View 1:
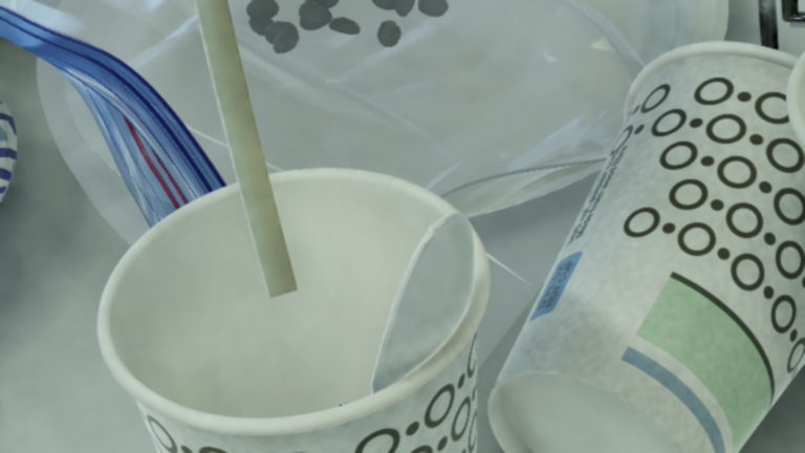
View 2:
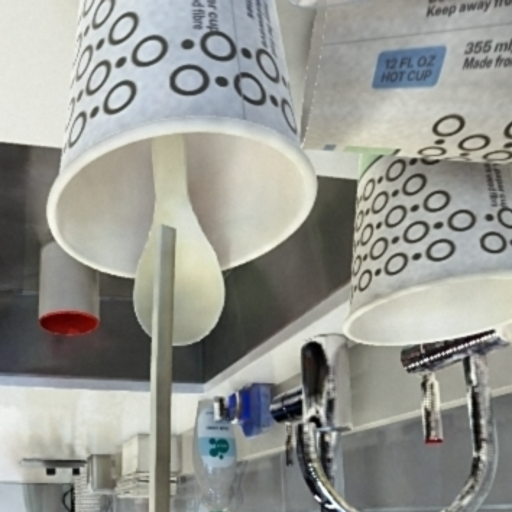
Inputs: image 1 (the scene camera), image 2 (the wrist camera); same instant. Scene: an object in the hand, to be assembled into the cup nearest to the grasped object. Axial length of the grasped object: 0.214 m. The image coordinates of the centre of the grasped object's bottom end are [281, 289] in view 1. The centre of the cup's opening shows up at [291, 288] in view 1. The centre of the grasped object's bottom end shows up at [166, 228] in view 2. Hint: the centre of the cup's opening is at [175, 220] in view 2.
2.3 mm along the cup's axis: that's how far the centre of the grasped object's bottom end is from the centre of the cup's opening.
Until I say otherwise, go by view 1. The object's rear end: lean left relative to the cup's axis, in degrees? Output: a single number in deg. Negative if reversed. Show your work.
Leading end at [281, 289]
50 mm back along its center line: [243, 111]
If it were straight, that would be at [244, 108]
The difference has a component of 1.5 px left
At about 4.79 px/mm, that's 1.5 / 4.79 = 0.3 mm
Its rear end leans asin(0.3 / 50) = 0° that way
Final answer: 0

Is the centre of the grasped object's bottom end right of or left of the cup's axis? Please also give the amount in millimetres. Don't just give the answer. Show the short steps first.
Leading end at [281, 289], cup at [291, 288]
Gap along the axis ≈ 2.3 mm
Pushed straight in, it lands at [283, 297]
Its miss has a component of 9.5 px left
Scale that way ≈ 4.47 px/mm
Offset = 9.5 / 4.47 = 2.1 mm
Final answer: Left, 2.1 mm

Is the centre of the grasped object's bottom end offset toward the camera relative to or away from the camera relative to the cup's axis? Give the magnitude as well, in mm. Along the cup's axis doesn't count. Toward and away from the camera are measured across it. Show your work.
View 1: leading end at [281, 289], cup at [291, 288]
View 2: leading end at [166, 228], cup at [175, 220]
Let g be the gap along the axis, d the offset away from view 1's camera, and s the offset to the right in view 1
s ≈ -2.1 mm
In view 1 it looks 0.1 mm out along the axis: 0.77 g + 0.63 d = 0.1
In view 2 it looks 2.1 mm out along the axis: 0.86 g - 0.35 d + 0.37 s = 2.1
Solving: g = 2.3 mm, d = -2.6 mm
Final answer: Toward, 2.6 mm

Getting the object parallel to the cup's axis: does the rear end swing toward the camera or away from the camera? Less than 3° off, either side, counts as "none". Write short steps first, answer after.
If it were straight, the object would be seen about 51° from end-on
It's seen about 50° from end-on
Its rear end leans 51 - 50 = 1° toward the camera, so its leading end points away from the camera
Final answer: none

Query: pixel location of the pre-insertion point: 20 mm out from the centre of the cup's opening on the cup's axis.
[277, 219]

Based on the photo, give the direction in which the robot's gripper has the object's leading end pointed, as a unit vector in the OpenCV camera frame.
[0.12, 0.76, 0.63]

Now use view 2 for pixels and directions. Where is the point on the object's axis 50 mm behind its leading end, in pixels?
[165, 369]

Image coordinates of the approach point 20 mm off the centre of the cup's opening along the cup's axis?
[176, 275]

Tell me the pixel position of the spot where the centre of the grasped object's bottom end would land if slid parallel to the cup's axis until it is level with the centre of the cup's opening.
[165, 222]

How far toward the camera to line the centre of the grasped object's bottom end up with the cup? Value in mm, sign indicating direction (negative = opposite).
0.3
